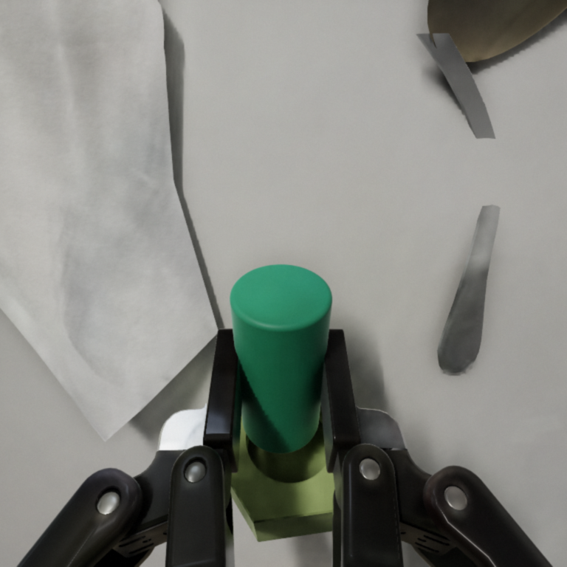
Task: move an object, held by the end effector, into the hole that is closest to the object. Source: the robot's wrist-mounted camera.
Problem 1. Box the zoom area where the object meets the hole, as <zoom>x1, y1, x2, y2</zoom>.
<zoom>120, 237, 450, 567</zoom>
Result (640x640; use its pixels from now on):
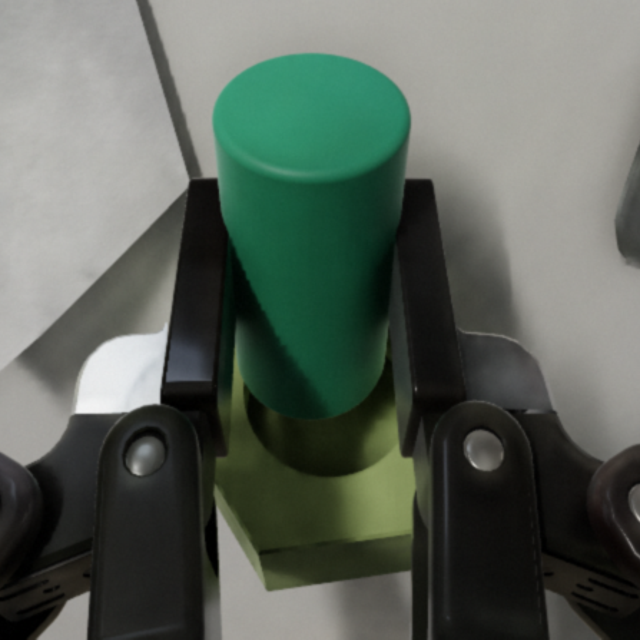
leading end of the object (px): [310, 351]
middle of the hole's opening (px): [328, 384]
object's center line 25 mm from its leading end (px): [311, 269]
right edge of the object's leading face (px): [384, 351]
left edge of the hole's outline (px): [243, 385]
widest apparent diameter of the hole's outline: 171 px
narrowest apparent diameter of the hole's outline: 169 px
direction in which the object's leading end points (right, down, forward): [-0.01, 0.79, 0.61]
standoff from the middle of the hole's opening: 4.8 mm
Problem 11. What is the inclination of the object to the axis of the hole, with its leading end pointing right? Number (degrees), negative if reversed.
-1
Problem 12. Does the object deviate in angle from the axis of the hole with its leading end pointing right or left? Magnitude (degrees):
1° left
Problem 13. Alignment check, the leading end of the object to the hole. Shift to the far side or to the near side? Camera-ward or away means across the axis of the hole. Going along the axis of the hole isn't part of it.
near side
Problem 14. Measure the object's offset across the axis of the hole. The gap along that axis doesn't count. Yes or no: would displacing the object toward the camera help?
Yes
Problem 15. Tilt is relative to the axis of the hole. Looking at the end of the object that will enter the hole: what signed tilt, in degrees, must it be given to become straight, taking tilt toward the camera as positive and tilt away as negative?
-7°
